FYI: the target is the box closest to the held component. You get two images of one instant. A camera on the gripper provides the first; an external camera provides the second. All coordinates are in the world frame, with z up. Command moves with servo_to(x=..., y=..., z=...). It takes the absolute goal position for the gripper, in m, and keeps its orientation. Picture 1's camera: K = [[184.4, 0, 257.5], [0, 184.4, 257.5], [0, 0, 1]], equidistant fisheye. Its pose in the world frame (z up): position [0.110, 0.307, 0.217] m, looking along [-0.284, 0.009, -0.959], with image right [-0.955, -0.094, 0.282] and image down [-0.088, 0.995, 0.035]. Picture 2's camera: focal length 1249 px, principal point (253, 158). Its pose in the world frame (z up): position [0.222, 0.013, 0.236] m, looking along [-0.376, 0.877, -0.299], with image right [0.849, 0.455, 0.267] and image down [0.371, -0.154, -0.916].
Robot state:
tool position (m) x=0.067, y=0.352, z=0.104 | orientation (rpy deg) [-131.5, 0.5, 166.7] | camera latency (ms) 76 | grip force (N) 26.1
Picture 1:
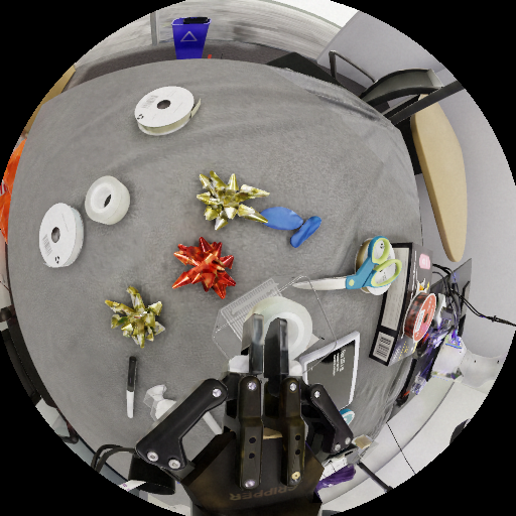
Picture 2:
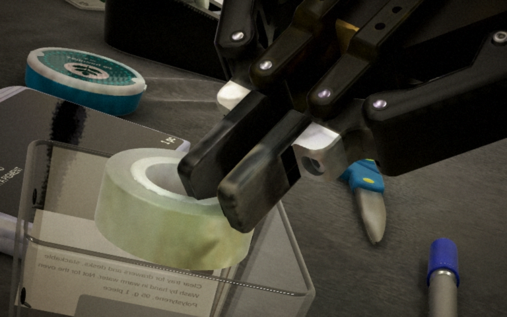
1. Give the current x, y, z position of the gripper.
x=0.067, y=0.352, z=0.104

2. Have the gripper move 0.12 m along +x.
servo_to(x=0.187, y=0.352, z=0.104)
